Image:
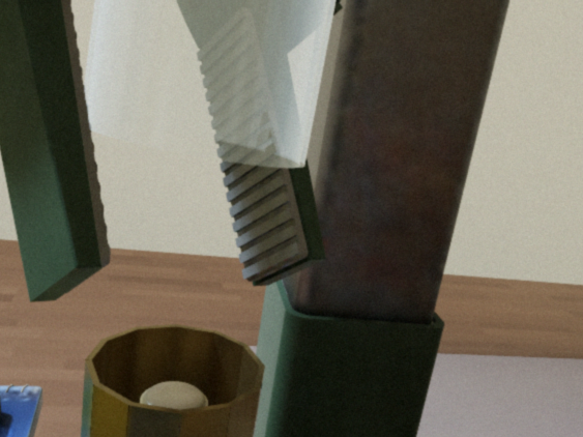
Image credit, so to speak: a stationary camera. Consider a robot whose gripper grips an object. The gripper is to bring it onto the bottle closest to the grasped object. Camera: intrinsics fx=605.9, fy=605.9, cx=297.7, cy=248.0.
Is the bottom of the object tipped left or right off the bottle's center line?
left
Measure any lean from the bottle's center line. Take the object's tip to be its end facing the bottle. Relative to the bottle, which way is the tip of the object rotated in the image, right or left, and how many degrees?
Left, 3 degrees
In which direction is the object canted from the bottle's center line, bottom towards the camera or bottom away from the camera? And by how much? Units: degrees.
4° towards
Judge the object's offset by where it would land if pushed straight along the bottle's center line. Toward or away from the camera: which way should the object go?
Toward the camera
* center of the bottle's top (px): (178, 362)
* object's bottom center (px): (196, 144)
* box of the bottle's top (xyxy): [86, 324, 263, 412]
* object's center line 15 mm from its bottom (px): (207, 73)
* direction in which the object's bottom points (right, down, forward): [-0.20, 0.95, 0.22]
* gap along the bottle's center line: 50.4 mm
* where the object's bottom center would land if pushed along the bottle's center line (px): (173, 355)
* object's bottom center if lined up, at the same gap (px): (201, 148)
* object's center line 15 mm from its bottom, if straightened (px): (203, 72)
